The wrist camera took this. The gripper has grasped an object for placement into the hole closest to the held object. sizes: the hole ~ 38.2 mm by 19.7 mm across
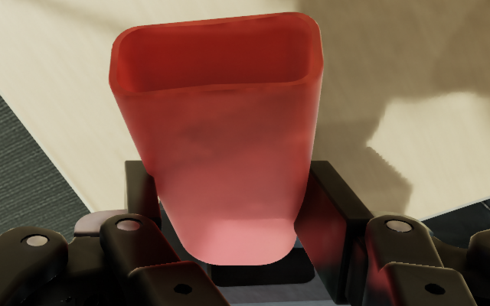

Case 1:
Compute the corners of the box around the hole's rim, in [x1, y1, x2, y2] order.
[206, 232, 316, 286]

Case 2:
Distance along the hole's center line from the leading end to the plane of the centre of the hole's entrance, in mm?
13 mm

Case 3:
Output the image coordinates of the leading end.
(239, 246)

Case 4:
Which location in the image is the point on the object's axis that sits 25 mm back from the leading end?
(235, 216)

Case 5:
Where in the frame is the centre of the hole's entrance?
(260, 259)

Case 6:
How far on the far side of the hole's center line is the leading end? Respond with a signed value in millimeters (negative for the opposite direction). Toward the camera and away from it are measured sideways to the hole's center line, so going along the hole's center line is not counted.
0

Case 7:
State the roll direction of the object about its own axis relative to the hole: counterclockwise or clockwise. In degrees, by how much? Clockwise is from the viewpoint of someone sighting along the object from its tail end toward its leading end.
2° clockwise

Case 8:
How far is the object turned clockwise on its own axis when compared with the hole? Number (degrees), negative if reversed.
+2

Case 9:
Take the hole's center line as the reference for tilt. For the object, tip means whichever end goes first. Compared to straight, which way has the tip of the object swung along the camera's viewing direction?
Away from the camera

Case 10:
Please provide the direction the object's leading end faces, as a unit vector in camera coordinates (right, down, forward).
[0.22, 0.50, 0.84]

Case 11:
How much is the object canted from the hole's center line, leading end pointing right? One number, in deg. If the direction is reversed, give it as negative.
-1

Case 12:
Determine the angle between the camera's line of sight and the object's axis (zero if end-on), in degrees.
22
